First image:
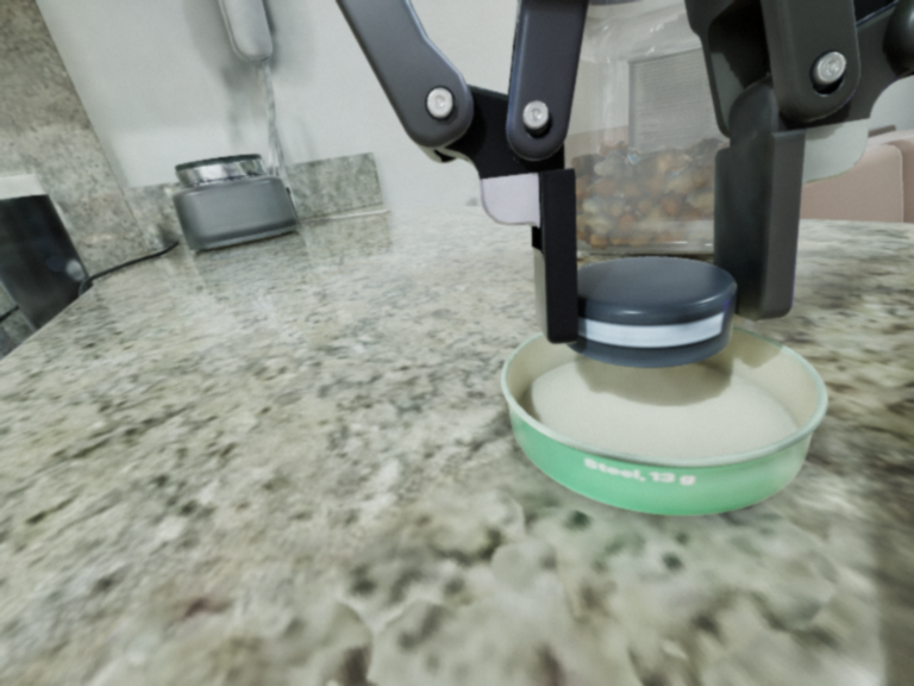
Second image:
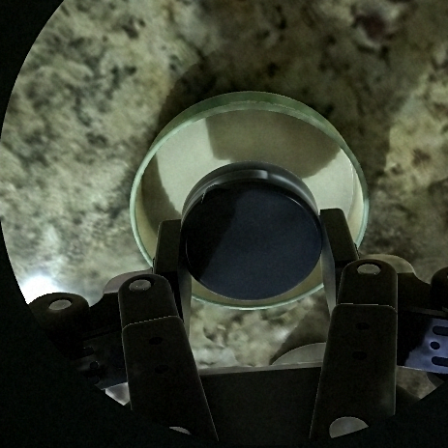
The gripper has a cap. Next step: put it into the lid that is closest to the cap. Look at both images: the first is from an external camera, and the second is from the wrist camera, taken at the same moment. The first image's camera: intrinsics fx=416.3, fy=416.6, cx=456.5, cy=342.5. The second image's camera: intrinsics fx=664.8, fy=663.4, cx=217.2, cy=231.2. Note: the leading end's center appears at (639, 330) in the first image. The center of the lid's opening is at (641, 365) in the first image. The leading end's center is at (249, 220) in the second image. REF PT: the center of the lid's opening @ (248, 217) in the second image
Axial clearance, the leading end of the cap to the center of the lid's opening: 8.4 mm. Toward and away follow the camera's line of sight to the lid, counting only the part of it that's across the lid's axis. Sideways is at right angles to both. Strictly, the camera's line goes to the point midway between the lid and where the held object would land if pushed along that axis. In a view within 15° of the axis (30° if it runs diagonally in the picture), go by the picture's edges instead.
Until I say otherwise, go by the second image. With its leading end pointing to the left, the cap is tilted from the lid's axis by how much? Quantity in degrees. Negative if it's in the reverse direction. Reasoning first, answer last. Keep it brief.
Leading end at (249, 220)
10 mm back along its center line: (250, 239)
If it were straight, that would be at (250, 239)
The difference has a component of 0.2 px to the right
At about 3.55 px/mm, that's 0.2 / 3.55 = 0.1 mm
Its tail end leans asin(0.1 / 10) = 1° that way, so its leading end points to the left
Answer: 1
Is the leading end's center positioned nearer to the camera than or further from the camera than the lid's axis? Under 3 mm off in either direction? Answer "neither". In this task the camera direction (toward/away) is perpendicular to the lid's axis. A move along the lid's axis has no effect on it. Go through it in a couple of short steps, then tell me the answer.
The second image: leading end at (249, 220), lid at (248, 217)
The first image: leading end at (639, 330), lid at (641, 365)
Let g be the gap along the axis, d the offset away from the second image's camera, and s the offset to the right in the second image
s ≈ 0.2 mm
In the second image it looks 1.1 mm out along the axis: 0.51 g + 0.86 d = 1.1
In the first image it looks 9.1 mm out along the axis: 0.88 g - 0.46 d + 0.14 s = 9.1
Solving: g = 8.4 mm, d = -3.7 mm
Answer: nearer
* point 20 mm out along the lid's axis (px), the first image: (644, 292)
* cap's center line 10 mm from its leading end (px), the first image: (640, 294)
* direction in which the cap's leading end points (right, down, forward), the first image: [0.15, 0.89, 0.43]
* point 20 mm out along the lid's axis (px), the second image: (250, 253)
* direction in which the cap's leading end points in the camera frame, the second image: [0.01, -0.55, 0.83]
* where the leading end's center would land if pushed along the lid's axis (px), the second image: (249, 206)
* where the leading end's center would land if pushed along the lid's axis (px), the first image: (638, 358)
